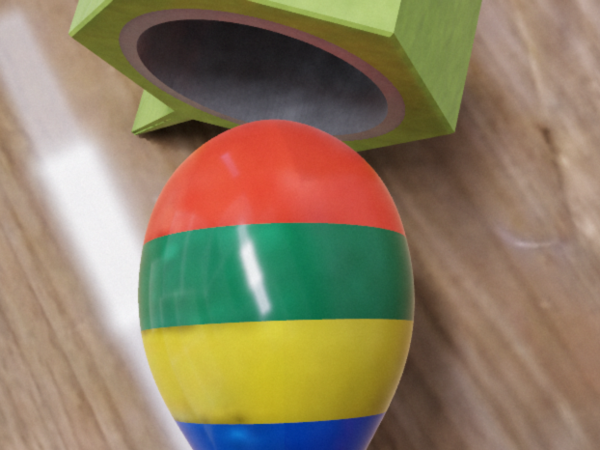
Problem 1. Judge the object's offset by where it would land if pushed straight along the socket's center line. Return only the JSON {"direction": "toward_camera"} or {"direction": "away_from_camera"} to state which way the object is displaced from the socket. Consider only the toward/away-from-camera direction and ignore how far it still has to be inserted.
{"direction": "toward_camera"}
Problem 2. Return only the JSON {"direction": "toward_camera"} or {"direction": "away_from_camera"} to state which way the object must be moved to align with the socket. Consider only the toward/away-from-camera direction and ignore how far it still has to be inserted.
{"direction": "away_from_camera"}
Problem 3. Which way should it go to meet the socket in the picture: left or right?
Left
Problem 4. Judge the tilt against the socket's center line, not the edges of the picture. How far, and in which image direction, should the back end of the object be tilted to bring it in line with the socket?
15.4° to the left
